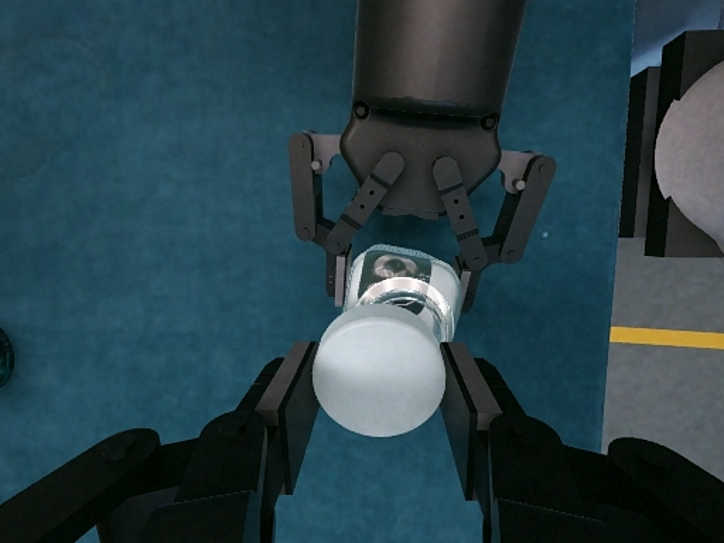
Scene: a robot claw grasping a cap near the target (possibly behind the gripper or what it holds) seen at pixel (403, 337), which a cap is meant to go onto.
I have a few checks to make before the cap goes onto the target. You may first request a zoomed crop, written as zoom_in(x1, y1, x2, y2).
zoom_in(250, 240, 500, 490)
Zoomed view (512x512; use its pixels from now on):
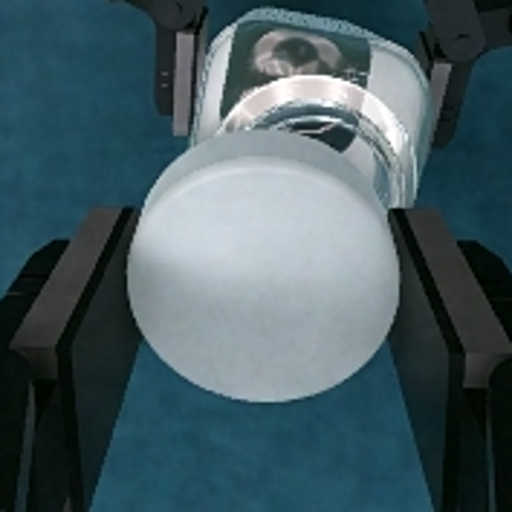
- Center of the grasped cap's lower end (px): (263,247)
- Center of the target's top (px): (313,198)
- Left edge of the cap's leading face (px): (139,252)
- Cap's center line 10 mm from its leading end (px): (261,282)
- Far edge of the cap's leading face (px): (271,355)
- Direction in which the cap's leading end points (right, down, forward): [0.06, -0.25, 0.97]
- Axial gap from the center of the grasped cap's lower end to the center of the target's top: 26.0 mm
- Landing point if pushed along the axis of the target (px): (265,197)
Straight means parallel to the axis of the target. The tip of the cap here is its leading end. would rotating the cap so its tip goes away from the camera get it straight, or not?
yes
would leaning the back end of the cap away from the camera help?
no
